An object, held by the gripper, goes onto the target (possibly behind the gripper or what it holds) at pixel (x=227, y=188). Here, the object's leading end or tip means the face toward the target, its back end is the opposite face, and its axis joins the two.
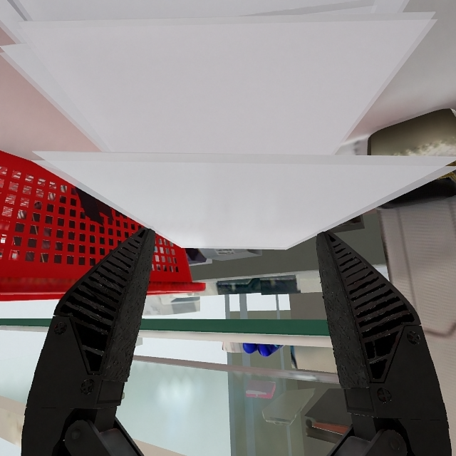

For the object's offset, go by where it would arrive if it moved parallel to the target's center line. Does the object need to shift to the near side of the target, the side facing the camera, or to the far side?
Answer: near
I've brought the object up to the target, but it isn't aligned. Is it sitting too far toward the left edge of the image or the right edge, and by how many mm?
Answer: The right edge, 3.6 mm
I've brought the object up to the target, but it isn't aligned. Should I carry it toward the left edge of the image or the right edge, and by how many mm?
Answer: The left edge, 3.6 mm
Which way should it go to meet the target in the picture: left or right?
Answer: Left
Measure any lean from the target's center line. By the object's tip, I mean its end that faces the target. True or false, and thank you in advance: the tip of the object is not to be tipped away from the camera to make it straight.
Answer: False
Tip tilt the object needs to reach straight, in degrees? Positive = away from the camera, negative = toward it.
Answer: +4.3°
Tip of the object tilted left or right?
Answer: Right
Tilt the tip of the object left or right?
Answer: Left
